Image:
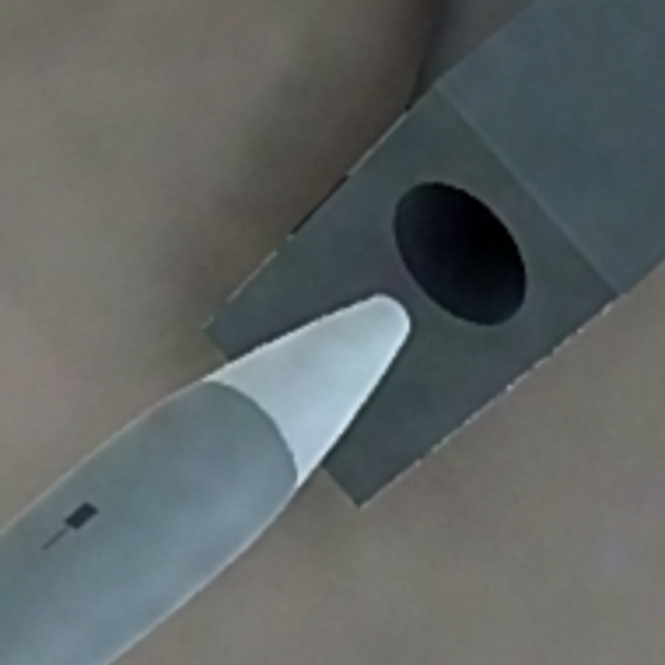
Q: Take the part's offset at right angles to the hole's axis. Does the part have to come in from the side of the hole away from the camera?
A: No

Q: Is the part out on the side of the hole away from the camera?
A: No

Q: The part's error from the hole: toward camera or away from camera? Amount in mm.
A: Toward camera, 3.0 mm.
